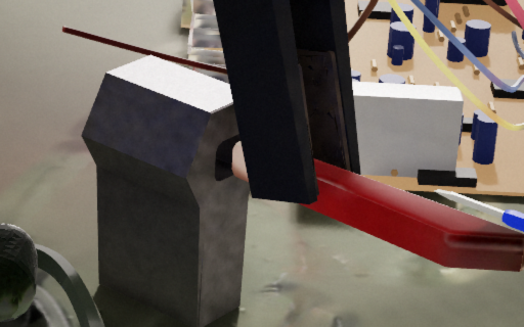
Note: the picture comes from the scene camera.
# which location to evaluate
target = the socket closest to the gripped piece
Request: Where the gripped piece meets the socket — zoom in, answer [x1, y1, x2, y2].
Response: [170, 50, 390, 270]
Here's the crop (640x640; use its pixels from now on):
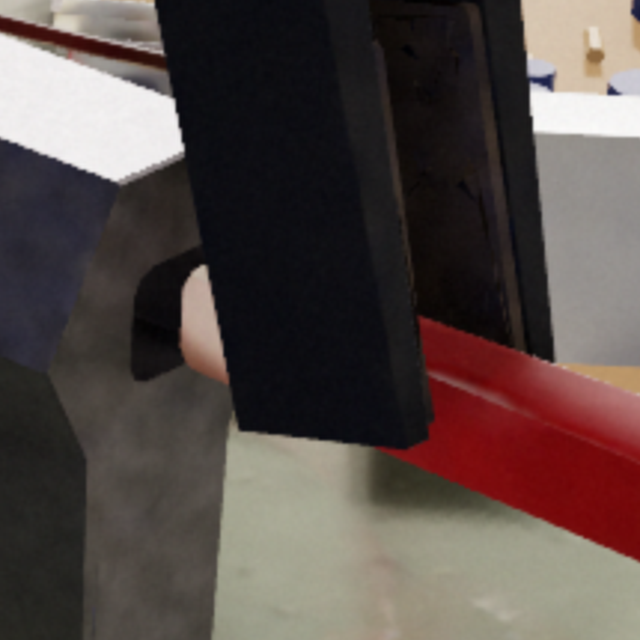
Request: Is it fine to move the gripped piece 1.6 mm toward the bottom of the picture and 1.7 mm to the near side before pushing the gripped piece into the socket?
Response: Yes. It's already straight, so go ahead.
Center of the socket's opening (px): (174, 312)
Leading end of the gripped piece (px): (195, 307)
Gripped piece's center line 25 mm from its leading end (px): (364, 370)
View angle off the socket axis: 56°
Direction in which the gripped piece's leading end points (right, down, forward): [-0.79, -0.30, 0.54]
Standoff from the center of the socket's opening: 1.4 mm
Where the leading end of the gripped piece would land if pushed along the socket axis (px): (186, 303)
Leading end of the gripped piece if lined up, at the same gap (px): (183, 316)
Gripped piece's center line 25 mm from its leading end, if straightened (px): (363, 373)
